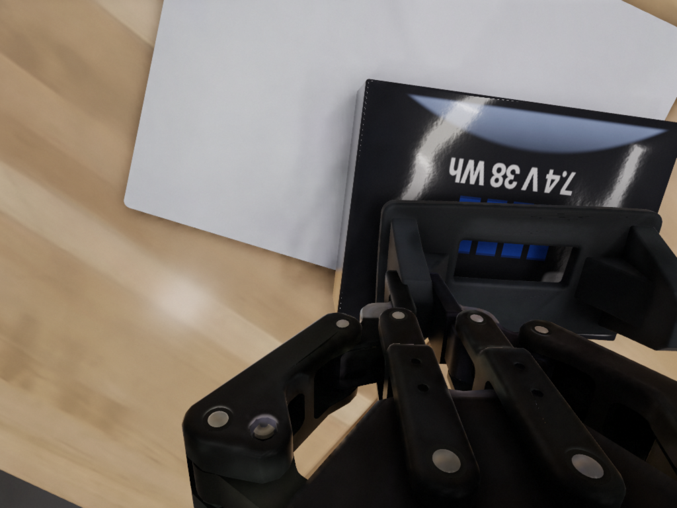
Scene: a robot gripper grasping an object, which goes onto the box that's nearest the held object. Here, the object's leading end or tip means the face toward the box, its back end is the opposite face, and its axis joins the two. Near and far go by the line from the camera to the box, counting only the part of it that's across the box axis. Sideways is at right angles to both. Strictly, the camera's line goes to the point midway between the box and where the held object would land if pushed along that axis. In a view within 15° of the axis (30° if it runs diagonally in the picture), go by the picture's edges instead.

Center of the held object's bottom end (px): [505, 265]
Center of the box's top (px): [507, 226]
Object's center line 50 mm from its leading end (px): [555, 314]
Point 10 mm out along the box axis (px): [517, 230]
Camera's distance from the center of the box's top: 22.5 cm
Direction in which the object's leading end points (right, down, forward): [0.01, -0.37, 0.93]
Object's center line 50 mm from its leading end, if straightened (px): [568, 302]
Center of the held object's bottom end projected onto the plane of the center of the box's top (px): [495, 259]

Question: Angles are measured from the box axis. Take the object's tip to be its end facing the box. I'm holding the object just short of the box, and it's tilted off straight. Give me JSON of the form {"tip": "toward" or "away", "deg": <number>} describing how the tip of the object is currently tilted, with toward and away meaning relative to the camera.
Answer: {"tip": "away", "deg": 2}

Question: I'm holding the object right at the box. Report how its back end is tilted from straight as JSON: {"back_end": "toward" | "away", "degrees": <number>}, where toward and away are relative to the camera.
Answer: {"back_end": "toward", "degrees": 2}

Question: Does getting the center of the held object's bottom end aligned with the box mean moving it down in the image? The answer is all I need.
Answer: No

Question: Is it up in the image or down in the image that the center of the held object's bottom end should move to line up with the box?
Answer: Up

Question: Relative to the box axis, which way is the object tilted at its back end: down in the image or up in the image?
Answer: Down

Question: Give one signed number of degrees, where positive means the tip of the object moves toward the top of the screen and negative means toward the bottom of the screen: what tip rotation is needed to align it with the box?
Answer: -8

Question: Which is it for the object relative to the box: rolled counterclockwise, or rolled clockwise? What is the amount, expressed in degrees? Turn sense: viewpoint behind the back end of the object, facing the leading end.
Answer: Counterclockwise, 5°

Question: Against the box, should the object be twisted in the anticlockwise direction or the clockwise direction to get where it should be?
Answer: clockwise
